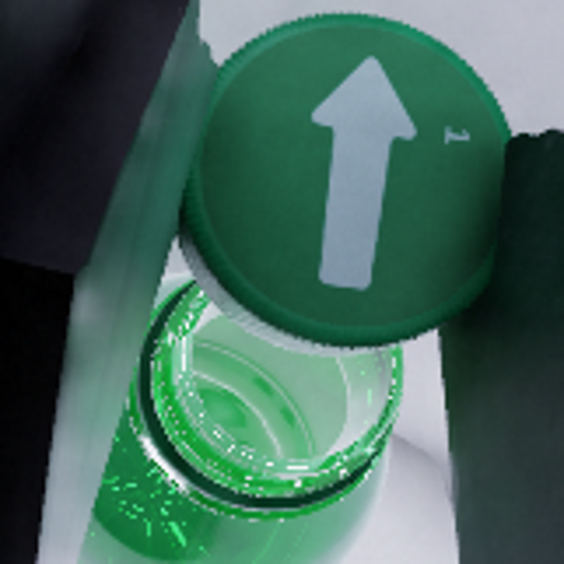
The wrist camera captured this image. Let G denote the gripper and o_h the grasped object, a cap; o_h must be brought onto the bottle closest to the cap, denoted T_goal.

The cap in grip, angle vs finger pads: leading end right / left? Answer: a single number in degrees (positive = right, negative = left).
-0.6
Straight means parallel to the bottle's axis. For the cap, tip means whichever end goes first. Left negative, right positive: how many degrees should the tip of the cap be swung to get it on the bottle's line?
-3.8°
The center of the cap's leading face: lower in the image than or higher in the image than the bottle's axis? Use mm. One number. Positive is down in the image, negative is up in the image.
-11.5
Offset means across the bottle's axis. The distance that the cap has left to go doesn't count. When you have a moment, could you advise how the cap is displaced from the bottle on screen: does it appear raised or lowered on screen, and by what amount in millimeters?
Raised, 11.5 mm
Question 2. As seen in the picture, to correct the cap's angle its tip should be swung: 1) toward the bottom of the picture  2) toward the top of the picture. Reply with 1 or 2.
1
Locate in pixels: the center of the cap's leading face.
(330, 199)
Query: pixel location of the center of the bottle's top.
(293, 361)
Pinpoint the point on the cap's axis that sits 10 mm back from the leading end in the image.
(352, 178)
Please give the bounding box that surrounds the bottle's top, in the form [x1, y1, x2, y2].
[176, 254, 405, 473]
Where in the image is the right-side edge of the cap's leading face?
(482, 209)
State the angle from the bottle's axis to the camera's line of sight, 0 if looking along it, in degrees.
18.1 deg
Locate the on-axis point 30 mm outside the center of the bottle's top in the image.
(376, 279)
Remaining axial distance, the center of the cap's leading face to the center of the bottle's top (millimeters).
18.8 mm
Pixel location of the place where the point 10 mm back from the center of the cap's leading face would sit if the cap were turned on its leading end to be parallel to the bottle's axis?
(360, 156)
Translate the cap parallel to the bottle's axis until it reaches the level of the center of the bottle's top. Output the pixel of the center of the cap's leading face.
(287, 260)
